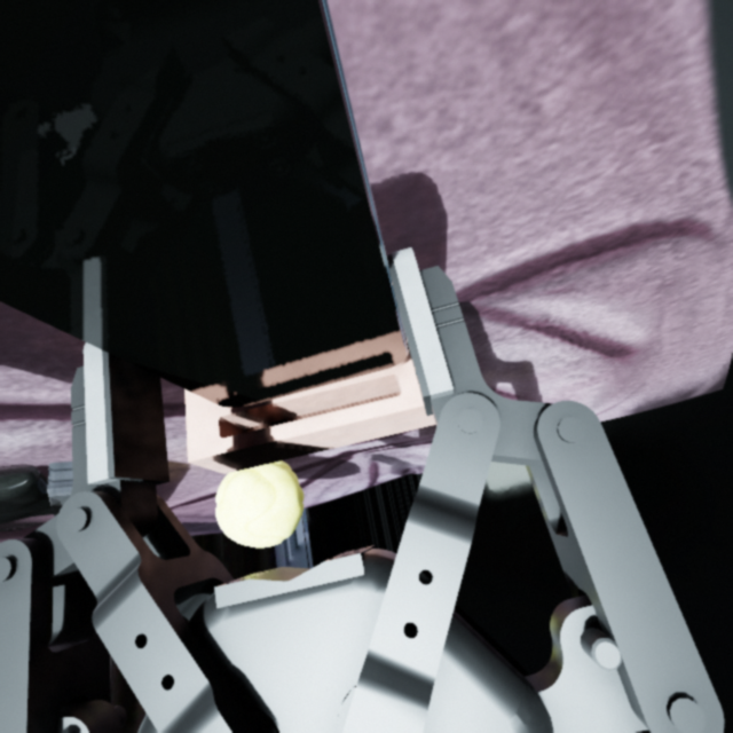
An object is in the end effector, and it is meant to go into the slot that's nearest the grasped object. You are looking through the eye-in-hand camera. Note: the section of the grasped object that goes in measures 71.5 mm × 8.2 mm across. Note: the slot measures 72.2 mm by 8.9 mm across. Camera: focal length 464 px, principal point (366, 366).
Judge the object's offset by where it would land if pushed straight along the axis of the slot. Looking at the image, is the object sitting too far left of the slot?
No

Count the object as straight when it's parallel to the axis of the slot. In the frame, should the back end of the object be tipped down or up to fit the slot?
up

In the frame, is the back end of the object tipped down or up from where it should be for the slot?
down

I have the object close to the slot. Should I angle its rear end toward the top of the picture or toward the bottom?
Top

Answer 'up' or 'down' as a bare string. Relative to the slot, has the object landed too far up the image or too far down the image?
up

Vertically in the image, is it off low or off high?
High

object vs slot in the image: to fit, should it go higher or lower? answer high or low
low
